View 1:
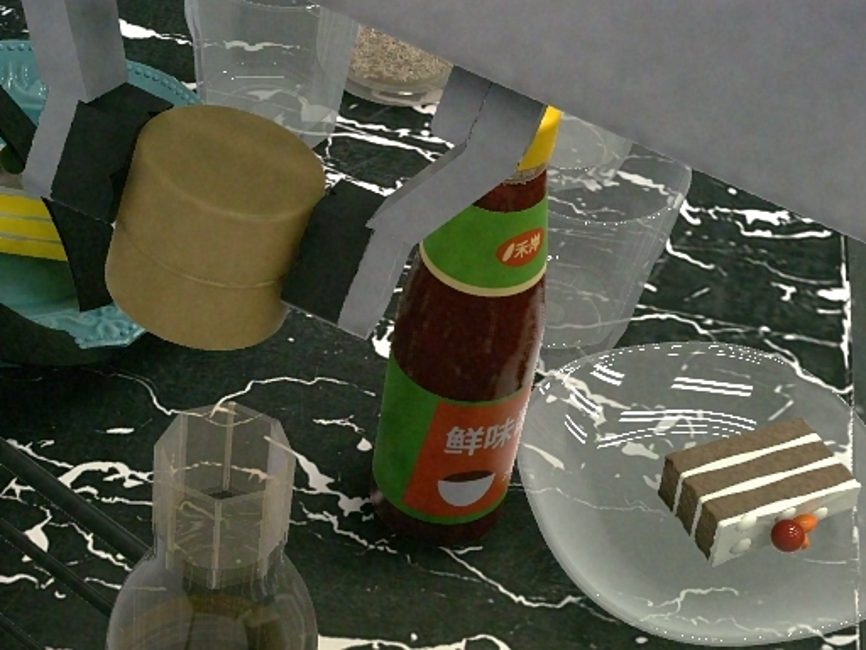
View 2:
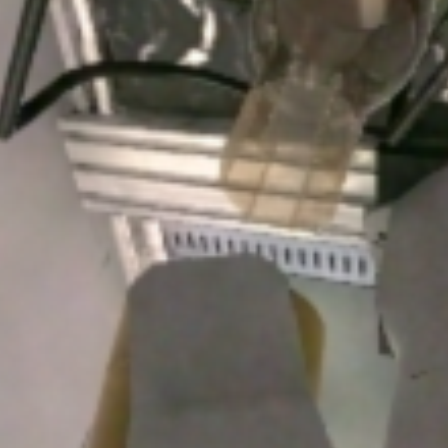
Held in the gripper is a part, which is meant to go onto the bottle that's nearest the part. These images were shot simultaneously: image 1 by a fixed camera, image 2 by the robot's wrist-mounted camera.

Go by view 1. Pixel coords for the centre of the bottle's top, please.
(225, 452)
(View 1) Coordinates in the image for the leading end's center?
(196, 290)
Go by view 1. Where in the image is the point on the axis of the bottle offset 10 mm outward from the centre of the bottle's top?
(228, 412)
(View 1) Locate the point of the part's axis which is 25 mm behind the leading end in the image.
(232, 163)
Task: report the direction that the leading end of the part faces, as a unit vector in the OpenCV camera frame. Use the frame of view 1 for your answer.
[-0.29, 0.75, 0.59]
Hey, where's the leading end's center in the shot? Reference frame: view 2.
(224, 316)
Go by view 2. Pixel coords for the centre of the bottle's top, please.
(278, 185)
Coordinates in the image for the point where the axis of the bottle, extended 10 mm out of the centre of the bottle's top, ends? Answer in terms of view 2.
(263, 224)
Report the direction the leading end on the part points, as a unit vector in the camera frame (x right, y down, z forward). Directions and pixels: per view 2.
[0.17, -0.74, 0.65]
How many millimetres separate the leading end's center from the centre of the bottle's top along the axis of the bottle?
35.1 mm
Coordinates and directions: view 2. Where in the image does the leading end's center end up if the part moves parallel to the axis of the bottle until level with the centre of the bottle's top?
(283, 159)
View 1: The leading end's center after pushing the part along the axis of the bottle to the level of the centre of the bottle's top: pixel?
(189, 438)
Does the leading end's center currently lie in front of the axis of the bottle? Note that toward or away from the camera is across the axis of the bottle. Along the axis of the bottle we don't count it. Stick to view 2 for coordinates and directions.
yes
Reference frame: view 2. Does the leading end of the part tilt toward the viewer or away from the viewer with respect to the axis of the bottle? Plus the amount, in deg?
toward, 6.3 degrees
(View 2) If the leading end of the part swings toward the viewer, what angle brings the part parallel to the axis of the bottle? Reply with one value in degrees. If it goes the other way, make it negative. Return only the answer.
-6.3
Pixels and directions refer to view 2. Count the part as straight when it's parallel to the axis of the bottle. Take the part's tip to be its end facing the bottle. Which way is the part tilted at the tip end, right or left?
Left
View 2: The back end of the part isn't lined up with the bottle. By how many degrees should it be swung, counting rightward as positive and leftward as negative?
-9.6°
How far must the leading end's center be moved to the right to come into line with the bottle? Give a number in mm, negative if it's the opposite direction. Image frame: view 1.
6.1
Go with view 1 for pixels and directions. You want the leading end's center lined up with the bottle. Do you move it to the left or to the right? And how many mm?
right, 6.1 mm
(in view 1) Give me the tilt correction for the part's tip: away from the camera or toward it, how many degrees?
Away from the camera, 5.1°
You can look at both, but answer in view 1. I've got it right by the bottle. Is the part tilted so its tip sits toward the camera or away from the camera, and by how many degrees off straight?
Tip toward the camera, 5.1°
